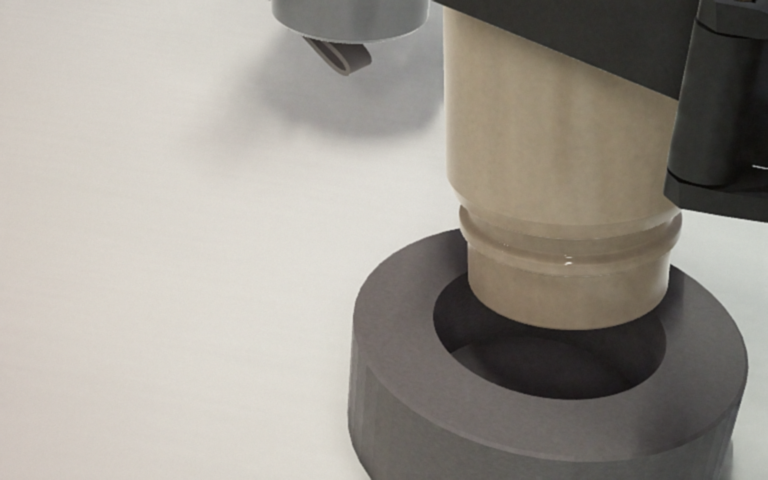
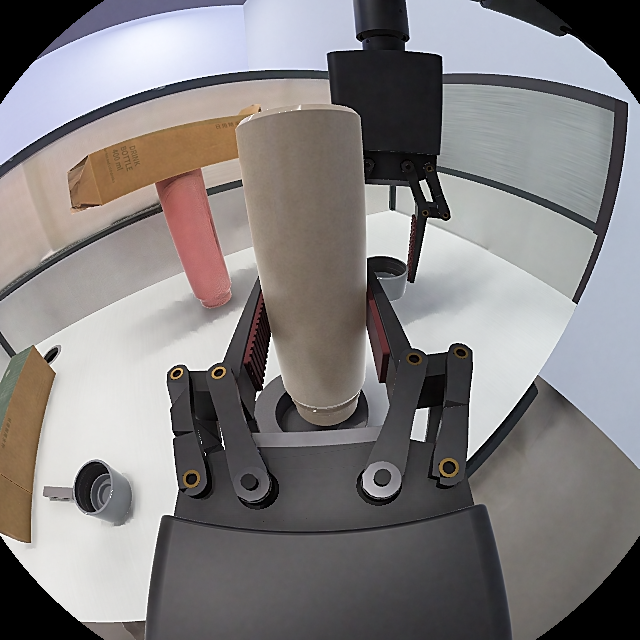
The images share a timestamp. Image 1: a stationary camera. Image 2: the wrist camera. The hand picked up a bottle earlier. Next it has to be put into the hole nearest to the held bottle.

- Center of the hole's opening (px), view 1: [549, 324]
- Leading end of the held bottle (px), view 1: [566, 277]
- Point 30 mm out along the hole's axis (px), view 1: [567, 213]
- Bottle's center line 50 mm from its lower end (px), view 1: [574, 79]
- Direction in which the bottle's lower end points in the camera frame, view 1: [0.04, 0.88, 0.47]
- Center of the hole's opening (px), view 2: [309, 410]
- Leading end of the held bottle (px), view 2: [326, 400]
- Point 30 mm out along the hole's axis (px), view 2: [305, 387]
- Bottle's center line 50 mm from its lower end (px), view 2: [321, 351]
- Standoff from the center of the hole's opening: 4.1 mm
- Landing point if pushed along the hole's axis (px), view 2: [326, 403]
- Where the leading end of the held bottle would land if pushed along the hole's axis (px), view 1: [564, 292]
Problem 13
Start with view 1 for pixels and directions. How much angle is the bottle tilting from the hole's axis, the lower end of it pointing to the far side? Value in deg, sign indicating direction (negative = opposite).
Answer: -2.9
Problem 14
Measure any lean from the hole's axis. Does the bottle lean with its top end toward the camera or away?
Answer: away
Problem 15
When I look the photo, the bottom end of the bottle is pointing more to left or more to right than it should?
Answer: right
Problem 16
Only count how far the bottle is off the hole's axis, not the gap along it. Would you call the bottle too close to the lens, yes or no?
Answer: No
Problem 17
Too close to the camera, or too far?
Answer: Too far.
